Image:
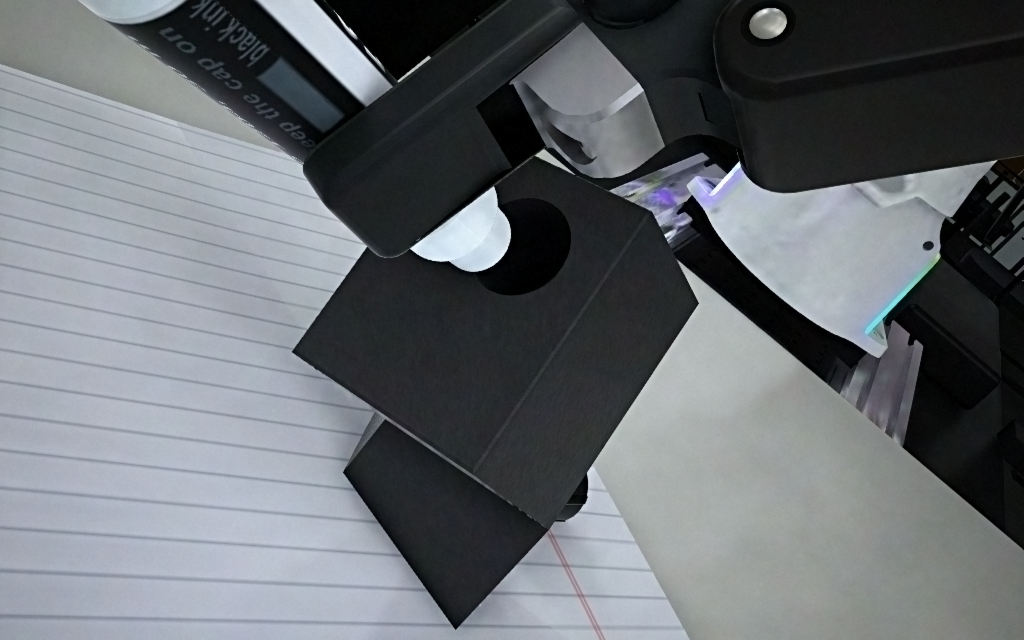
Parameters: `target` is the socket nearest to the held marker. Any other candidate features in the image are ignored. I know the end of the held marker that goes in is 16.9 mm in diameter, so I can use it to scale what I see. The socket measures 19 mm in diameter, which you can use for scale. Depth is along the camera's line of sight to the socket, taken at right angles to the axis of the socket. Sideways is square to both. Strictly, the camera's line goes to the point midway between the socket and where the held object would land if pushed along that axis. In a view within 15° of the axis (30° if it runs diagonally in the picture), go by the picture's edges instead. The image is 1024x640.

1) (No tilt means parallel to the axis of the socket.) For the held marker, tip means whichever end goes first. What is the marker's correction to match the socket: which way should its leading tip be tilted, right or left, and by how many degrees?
Left, 4 degrees
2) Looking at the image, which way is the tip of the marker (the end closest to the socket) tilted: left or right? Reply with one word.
right
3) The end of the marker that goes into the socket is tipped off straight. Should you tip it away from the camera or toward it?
toward
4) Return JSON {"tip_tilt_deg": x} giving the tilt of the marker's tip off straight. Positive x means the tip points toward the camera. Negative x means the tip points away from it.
{"tip_tilt_deg": -5}
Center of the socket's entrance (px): (519, 246)
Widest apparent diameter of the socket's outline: 108 px
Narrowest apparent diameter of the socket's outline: 90 px
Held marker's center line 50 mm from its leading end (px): (335, 108)
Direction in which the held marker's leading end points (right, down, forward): [0.35, 0.27, 0.90]
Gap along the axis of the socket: 9.8 mm
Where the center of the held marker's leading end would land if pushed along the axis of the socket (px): (498, 262)
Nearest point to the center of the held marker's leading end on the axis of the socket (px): (499, 220)
